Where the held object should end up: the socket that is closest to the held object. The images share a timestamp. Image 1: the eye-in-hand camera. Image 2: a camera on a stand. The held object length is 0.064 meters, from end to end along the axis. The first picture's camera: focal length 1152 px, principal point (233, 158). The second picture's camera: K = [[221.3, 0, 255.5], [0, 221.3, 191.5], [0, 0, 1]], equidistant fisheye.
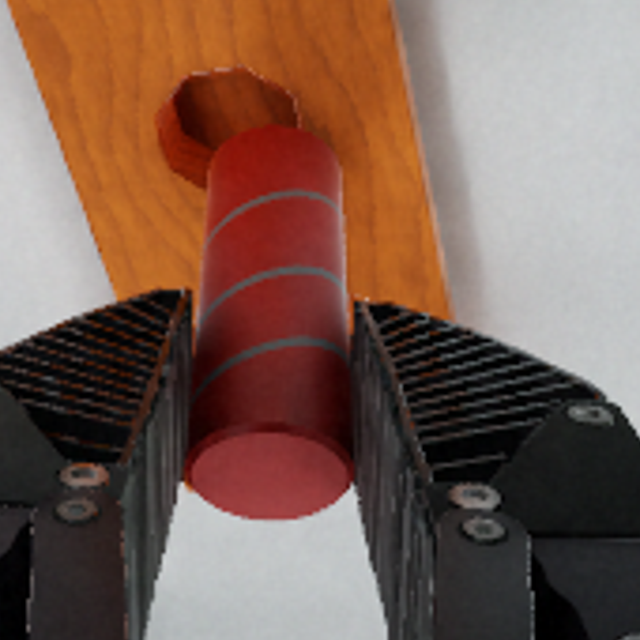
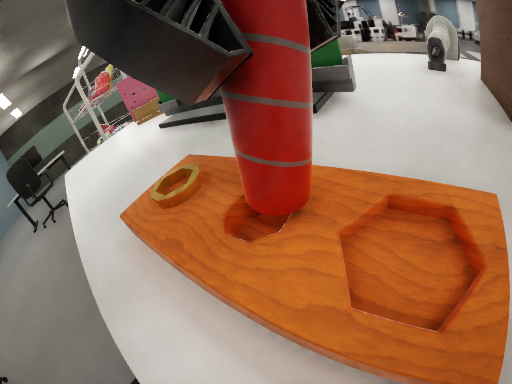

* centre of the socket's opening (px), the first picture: (230, 135)
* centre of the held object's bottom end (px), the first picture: (274, 172)
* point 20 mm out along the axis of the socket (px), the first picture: (216, 193)
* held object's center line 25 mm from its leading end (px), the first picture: (273, 274)
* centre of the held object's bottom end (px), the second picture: (277, 192)
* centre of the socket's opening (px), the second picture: (256, 211)
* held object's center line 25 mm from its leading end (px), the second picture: (271, 130)
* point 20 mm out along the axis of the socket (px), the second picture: (237, 167)
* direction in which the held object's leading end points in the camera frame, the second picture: [0.14, 0.72, 0.68]
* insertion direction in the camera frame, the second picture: [0.31, 0.75, 0.59]
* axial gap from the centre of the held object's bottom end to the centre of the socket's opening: 4.6 mm
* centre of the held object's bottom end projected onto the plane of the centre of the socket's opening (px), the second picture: (280, 201)
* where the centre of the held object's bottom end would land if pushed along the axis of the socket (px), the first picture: (276, 159)
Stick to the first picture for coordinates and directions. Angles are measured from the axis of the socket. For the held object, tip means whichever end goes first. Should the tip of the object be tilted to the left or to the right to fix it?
The tip should be tilted to the right.
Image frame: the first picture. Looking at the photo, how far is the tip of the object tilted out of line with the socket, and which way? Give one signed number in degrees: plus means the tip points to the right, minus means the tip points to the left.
-5°
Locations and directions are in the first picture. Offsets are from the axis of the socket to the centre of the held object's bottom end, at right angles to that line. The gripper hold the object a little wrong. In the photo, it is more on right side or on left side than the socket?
Right side
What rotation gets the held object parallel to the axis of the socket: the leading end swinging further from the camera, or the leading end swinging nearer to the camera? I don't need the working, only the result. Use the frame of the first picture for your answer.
further
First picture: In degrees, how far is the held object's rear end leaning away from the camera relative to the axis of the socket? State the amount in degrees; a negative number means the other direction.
10
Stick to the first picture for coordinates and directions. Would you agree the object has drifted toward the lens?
No
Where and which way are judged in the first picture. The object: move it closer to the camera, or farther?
Closer
